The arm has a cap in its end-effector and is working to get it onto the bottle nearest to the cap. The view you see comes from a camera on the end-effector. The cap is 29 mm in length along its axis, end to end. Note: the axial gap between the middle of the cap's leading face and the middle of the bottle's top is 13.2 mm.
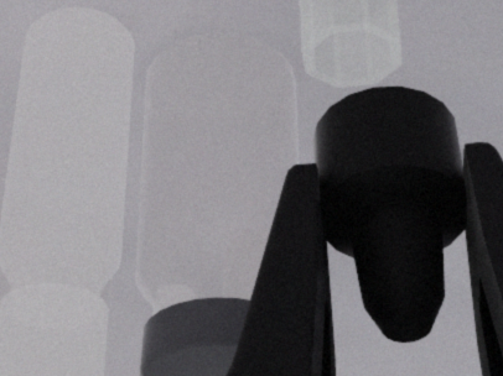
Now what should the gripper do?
Swing the cap's tail end 8° away from the viewer, pivoting on its leading end. Move the cap 3.5 mm to the left. Then slide it straight on.
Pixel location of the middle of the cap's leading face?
(385, 136)
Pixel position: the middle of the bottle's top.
(351, 57)
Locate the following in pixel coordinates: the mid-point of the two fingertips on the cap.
(391, 182)
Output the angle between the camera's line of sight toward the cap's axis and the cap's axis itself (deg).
47°
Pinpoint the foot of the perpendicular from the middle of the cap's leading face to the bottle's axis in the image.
(358, 137)
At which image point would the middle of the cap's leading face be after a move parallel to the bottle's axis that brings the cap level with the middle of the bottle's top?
(377, 56)
